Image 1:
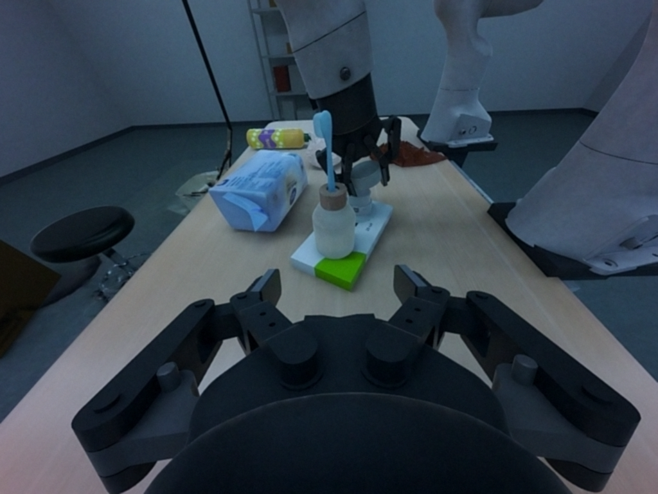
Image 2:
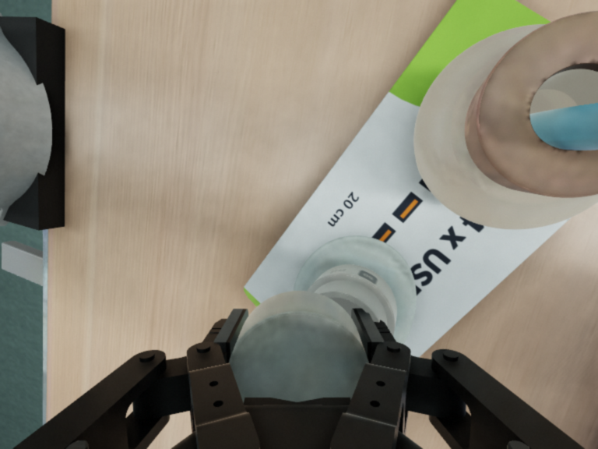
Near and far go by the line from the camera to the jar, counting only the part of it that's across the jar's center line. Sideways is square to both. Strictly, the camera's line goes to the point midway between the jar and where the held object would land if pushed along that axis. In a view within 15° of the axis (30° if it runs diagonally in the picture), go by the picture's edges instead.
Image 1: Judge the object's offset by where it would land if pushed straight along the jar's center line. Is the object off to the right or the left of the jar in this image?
The right
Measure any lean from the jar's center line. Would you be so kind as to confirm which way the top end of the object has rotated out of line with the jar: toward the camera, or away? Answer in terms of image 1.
Toward
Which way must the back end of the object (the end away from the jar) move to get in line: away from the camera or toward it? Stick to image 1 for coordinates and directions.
Away from the camera
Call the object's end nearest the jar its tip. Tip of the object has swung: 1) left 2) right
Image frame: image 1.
2
